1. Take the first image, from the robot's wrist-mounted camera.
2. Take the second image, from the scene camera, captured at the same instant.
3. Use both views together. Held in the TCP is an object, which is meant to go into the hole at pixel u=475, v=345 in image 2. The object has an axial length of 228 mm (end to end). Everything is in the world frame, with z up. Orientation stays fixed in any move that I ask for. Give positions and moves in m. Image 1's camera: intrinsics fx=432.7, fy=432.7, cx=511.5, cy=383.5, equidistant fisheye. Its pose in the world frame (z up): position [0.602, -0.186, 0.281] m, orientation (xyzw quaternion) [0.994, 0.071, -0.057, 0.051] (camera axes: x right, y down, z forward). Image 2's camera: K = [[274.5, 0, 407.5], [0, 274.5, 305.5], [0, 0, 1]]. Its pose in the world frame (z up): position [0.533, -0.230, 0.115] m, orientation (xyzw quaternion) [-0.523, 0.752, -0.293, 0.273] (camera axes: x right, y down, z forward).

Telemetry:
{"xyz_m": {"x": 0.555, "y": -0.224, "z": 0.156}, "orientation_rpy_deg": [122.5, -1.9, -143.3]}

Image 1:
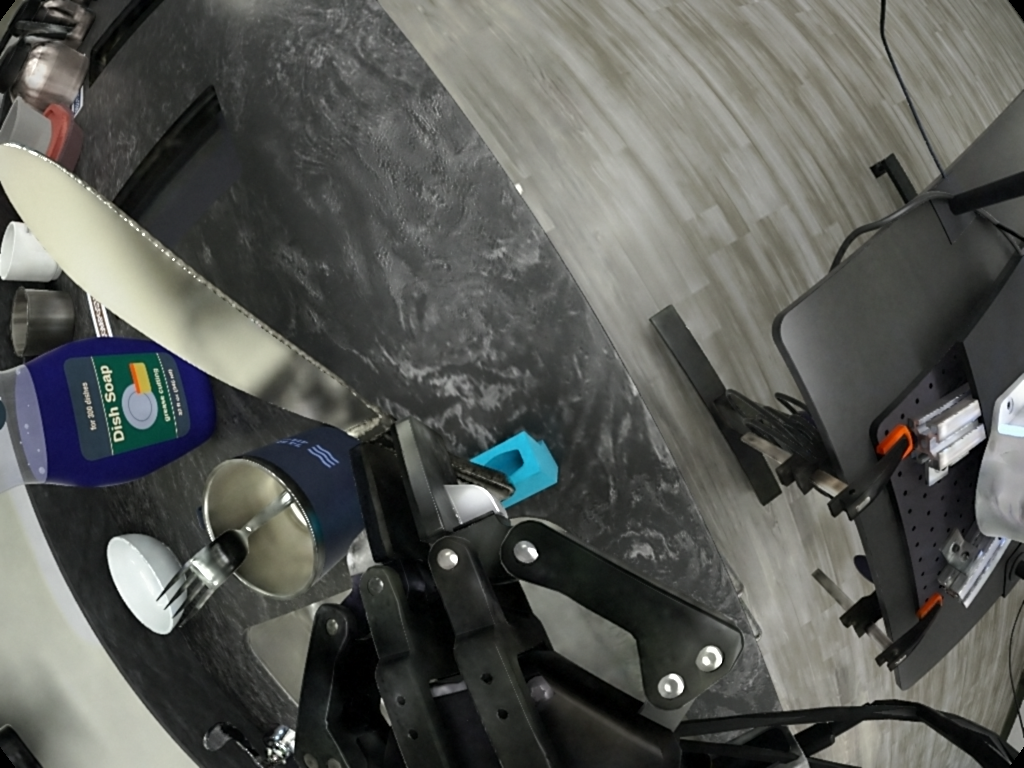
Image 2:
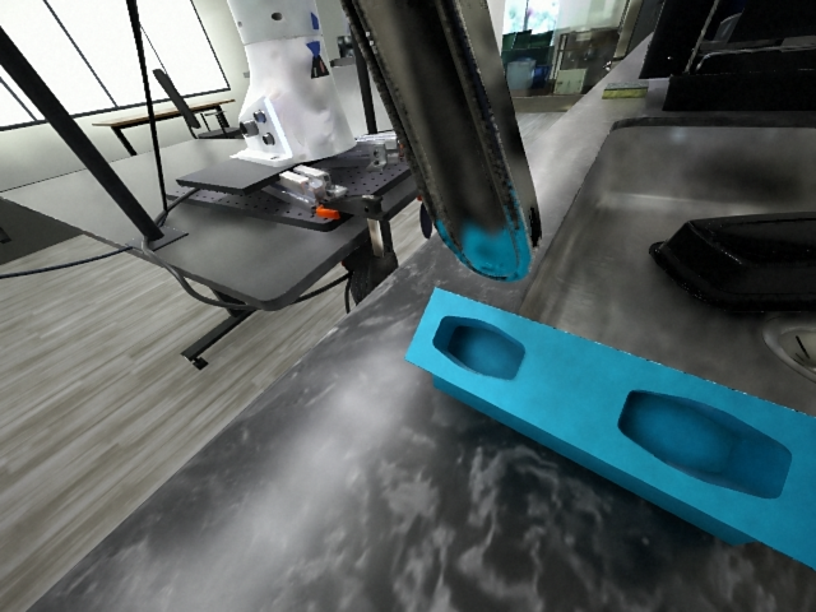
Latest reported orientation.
[122.5, -1.9, -143.3]
